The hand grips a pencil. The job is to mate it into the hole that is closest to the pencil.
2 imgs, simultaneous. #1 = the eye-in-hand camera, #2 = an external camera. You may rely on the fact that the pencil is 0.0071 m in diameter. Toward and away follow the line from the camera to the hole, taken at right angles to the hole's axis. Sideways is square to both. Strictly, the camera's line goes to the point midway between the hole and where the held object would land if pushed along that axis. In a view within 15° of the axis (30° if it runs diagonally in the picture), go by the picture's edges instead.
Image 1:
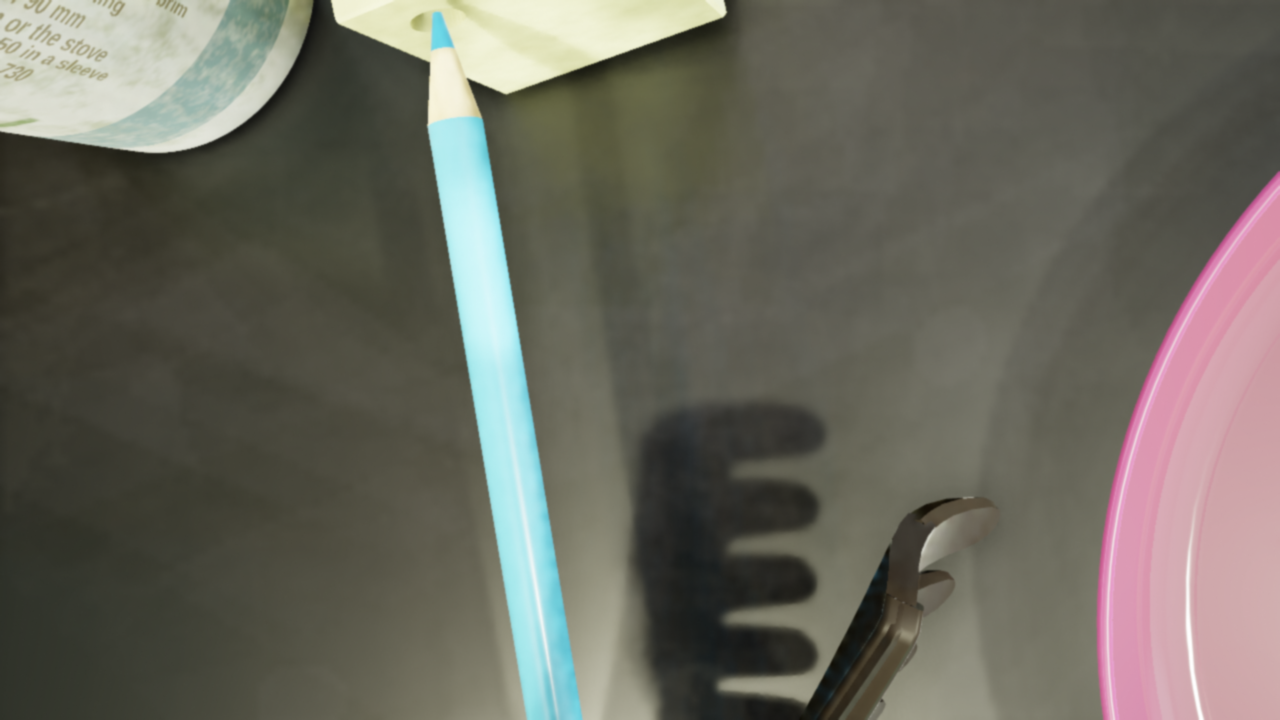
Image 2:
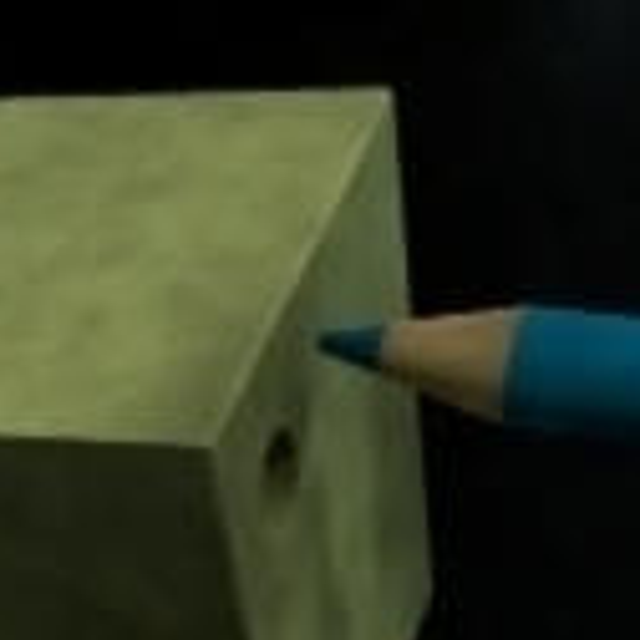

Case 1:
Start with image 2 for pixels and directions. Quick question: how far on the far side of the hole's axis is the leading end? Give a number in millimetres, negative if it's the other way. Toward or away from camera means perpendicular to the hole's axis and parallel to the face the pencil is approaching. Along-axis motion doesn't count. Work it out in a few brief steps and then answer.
Image 2: leading end at (317, 341), hole at (279, 483)
Image 1: leading end at (436, 11), hole at (437, 20)
Let g be the gap along the axis, d the offset away from image 2's camera, and s the offset downward in image 2
s ≈ -9.2 mm
In image 2 it looks 1.8 mm out along the axis: 0.94 g + 0.34 d + 0.01 s = 1.8
In image 1 it looks 0.1 mm across the axis (right is positive): 0.99 d - 0.16 s = 0.1
Solving: g = 2.5 mm, d = -1.4 mm
So: -1.4

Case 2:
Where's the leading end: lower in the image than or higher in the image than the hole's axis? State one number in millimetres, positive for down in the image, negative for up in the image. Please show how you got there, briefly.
Leading end at (317, 341), hole at (279, 483)
Gap along the axis ≈ 2.5 mm
Pushed straight in, it lands at (283, 340)
Its miss has a component of 143.3 px up in the image
Scale that way ≈ 15.57 px/mm
Offset = 143.3 / 15.57 = 9.2 mm
So: -9.2

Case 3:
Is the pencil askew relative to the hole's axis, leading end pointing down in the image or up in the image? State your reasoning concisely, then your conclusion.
Leading end at (317, 341)
20 mm back along its center line: (600, 377)
If it were straight, that would be at (607, 350)
The difference has a component of 28.2 px down in the image
At about 17.48 px/mm, that's 28.2 / 17.48 = 1.6 mm
Its tail end leans asin(1.6 / 20) = 5° that way, so its leading end points up in the image
So: Up
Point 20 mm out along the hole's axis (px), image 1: (468, 161)
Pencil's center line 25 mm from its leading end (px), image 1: (468, 203)
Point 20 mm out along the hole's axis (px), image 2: (551, 501)

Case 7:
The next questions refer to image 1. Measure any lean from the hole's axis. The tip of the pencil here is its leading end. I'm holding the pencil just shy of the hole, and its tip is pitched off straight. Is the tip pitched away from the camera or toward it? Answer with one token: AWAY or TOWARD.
TOWARD

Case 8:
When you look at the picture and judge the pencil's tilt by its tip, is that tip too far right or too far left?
The tip is too far right.

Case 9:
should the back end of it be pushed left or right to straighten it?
right
